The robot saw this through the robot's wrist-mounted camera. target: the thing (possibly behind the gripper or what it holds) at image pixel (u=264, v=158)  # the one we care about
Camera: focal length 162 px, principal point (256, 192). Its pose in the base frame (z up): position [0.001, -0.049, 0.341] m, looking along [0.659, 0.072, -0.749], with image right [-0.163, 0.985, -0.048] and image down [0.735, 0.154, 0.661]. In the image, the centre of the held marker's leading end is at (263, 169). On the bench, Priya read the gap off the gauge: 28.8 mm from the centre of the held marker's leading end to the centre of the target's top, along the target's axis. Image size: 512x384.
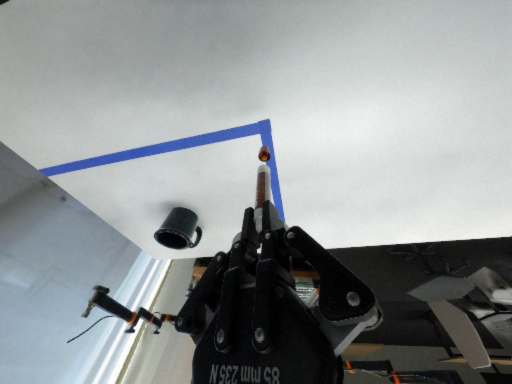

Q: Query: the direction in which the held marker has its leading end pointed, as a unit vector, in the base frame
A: [0.01, 0.01, -1.00]
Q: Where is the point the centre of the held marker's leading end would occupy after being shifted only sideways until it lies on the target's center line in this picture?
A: (264, 168)
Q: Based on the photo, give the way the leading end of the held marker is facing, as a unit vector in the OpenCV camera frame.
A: [0.05, -0.65, 0.76]
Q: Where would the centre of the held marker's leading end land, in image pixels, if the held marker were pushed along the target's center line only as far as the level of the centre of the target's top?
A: (264, 159)
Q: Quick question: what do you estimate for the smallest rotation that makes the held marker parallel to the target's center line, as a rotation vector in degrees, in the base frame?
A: [0, 1, 0]
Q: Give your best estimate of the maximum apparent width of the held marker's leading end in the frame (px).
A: 13 px
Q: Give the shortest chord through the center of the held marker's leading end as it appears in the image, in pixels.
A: 11 px
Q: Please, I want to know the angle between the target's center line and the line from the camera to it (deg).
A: 30°
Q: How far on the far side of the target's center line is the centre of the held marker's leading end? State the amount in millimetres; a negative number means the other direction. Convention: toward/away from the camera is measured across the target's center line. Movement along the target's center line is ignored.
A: 1.9
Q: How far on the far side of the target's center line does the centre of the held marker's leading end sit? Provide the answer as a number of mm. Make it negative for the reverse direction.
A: 1.9
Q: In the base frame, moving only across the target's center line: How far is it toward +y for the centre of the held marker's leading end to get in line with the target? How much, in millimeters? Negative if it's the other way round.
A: -0.1
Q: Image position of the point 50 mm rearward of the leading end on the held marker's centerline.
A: (263, 193)
